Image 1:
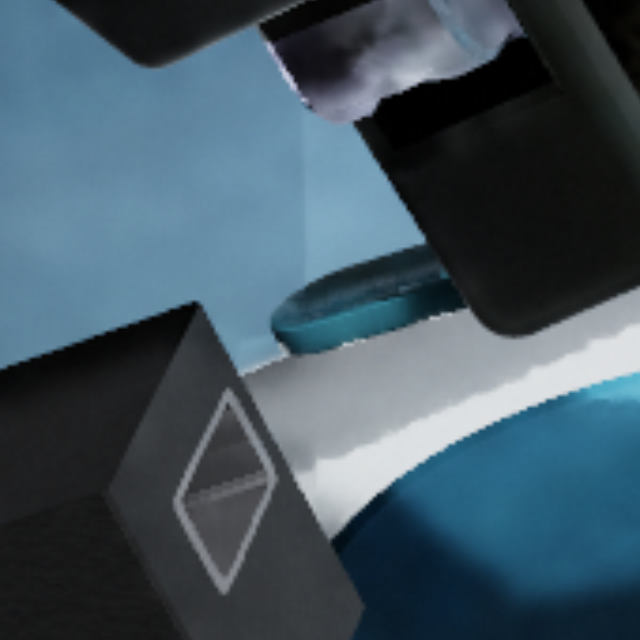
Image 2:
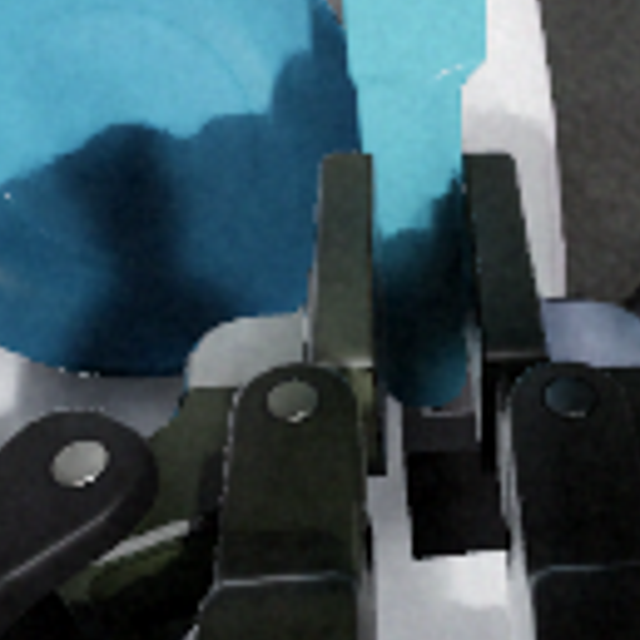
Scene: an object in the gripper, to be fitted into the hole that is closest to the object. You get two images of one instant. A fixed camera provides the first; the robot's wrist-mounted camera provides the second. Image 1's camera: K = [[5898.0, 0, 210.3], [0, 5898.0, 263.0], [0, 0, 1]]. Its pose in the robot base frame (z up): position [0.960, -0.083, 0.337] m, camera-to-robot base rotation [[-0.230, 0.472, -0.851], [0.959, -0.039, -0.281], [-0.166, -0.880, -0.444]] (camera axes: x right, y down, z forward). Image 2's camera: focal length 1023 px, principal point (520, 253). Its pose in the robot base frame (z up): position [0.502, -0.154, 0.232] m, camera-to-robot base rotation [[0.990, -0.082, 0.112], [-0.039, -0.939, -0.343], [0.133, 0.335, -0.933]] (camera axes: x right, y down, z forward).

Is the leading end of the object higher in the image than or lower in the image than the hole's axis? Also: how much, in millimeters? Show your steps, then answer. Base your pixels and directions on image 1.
Leading end at (277, 327), hole at (226, 490)
Gap along the axis ≈ 7.5 mm
Pushed straight in, it lands at (206, 351)
Its miss has a component of 137.9 px up in the image
Scale that way ≈ 10.95 px/mm
Offset = 137.9 / 10.95 = 12.6 mm
=> 12.6 mm higher
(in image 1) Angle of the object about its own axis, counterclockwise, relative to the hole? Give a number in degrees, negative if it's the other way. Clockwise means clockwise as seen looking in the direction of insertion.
-4
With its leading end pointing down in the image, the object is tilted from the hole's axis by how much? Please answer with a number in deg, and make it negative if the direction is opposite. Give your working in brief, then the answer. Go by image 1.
Leading end at (277, 327)
10 mm back along its center line: (373, 297)
If it were straight, that would be at (372, 294)
The difference has a component of 3.4 px down in the image
At about 11.04 px/mm, that's 3.4 / 11.04 = 0.3 mm
Its tail end leans asin(0.3 / 10) = 2° that way, so its leading end points up in the image
=> -2
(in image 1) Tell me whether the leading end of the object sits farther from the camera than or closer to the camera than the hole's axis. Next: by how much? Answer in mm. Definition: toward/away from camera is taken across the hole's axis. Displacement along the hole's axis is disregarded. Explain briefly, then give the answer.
Image 1: leading end at (277, 327), hole at (226, 490)
Image 2: leading end at (425, 402), hole at (485, 388)
Let g be the gap along the axis, d the offset away from image 1's camera, and s the offset downward in image 1
s ≈ -12.6 mm
In image 1 it looks 9.1 mm out along the axis: 0.91 g + 0.41 d + 0.01 s = 9.1
In image 2 it looks -9.2 mm across the axis (right is positive): -0.95 d + 0.31 s = -9.2
Solving: g = 7.6 mm, d = 5.6 mm
=> 5.6 mm farther
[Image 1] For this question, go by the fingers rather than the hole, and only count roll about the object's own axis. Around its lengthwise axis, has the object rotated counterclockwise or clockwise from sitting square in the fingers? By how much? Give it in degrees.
3° clockwise
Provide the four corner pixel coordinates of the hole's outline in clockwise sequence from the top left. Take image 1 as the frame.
(228, 399), (271, 479), (224, 583), (179, 502)
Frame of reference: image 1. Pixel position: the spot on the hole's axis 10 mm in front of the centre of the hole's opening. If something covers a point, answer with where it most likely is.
(322, 458)
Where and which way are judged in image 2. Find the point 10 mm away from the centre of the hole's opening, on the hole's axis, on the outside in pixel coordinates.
(484, 344)
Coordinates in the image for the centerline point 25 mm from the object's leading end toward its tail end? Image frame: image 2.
(418, 273)
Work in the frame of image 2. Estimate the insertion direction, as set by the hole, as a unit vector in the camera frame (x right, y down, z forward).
[0.00, 0.79, 0.61]
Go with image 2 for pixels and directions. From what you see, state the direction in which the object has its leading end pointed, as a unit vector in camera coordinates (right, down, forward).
[-0.01, 0.81, 0.59]
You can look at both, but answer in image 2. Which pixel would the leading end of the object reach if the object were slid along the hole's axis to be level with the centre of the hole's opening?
(428, 436)
